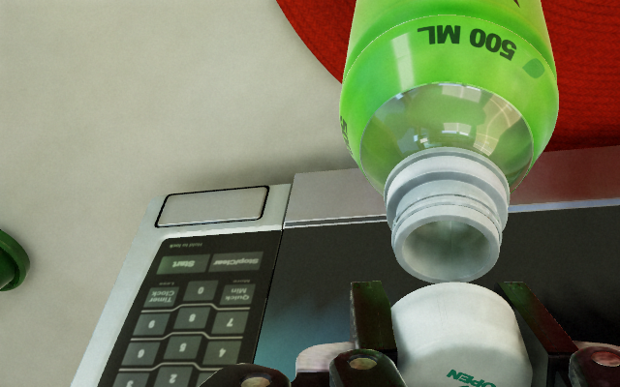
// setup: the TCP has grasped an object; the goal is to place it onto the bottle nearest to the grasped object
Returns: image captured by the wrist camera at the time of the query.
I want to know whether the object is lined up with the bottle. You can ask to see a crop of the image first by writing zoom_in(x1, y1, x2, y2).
zoom_in(330, 107, 610, 387)
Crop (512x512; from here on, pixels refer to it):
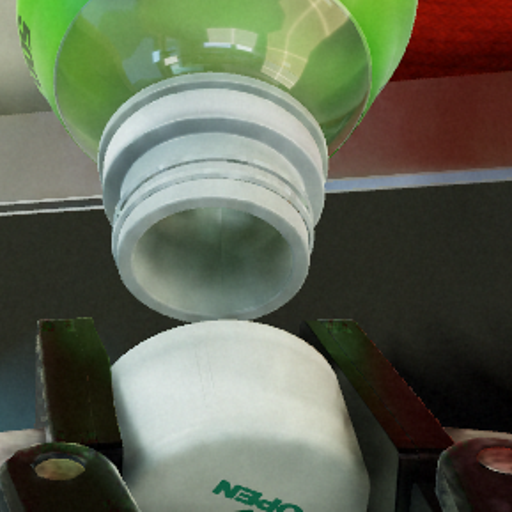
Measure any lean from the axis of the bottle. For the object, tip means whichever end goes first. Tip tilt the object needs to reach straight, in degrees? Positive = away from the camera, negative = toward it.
-7°
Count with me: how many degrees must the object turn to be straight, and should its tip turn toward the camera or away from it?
7 degrees, toward the camera.
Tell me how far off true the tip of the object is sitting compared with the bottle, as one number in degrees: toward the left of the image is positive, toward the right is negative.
9°
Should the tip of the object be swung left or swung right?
It should be swung right.
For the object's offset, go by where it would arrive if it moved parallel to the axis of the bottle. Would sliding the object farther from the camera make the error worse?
No
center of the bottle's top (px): [211, 264]
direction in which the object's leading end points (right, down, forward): [0.00, -0.57, 0.82]
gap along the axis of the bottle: 25.3 mm
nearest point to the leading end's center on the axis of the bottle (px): [212, 419]
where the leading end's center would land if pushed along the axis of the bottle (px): [212, 254]
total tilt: 11°
